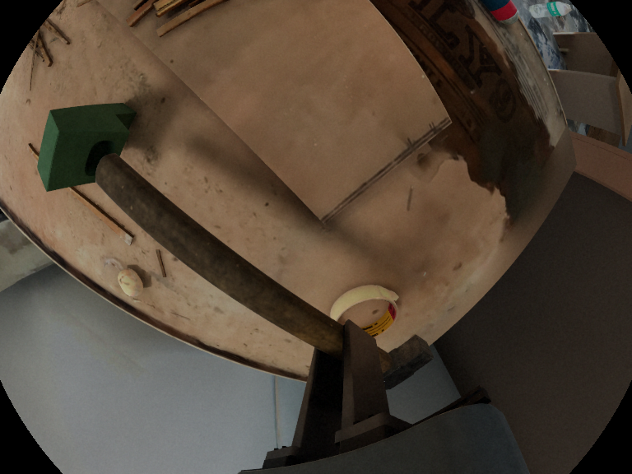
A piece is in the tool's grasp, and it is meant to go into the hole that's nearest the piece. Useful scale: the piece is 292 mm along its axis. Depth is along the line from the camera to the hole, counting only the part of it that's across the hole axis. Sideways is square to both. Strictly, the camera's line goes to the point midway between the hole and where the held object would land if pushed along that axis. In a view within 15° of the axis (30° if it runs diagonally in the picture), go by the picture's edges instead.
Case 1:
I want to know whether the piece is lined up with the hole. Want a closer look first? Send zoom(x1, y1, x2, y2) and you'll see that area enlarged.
zoom(20, 110, 210, 300)
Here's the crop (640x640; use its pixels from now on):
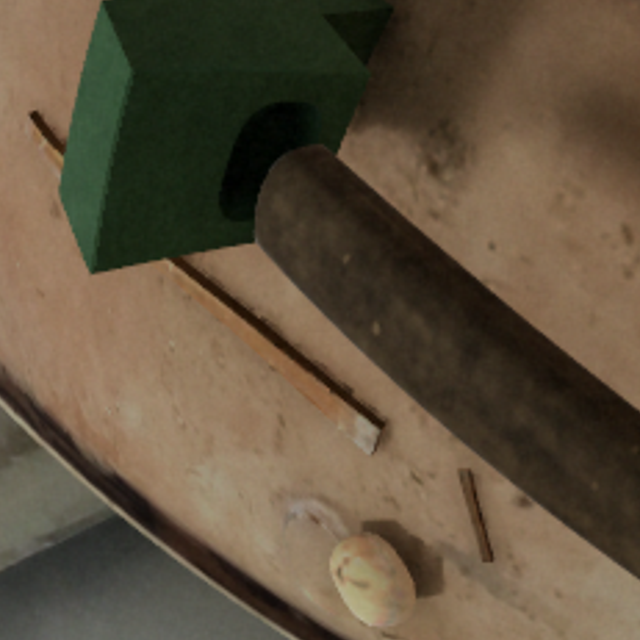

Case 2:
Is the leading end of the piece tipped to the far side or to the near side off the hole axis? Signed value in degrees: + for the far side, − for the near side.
-7

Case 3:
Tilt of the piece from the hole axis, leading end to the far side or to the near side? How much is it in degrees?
Near side, 7°

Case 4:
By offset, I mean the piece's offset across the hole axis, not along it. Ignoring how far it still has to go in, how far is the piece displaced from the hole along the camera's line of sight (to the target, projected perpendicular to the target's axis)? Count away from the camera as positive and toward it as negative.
-4 mm

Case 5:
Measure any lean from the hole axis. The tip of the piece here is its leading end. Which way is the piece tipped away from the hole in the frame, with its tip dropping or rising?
dropping

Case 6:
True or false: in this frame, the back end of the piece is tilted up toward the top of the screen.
True

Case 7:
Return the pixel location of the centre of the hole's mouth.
(270, 162)

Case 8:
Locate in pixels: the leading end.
(282, 187)

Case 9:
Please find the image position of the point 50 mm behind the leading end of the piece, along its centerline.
(432, 328)

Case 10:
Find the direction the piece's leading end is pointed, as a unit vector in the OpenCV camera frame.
[-0.76, -0.60, -0.26]

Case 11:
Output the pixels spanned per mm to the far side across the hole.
3.0

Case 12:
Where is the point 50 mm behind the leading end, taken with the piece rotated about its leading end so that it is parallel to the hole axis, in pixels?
(400, 343)

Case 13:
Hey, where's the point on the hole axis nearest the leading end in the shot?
(291, 194)

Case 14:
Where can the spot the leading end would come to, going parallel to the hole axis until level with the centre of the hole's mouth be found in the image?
(261, 156)

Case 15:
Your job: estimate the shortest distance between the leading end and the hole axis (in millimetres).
4 mm
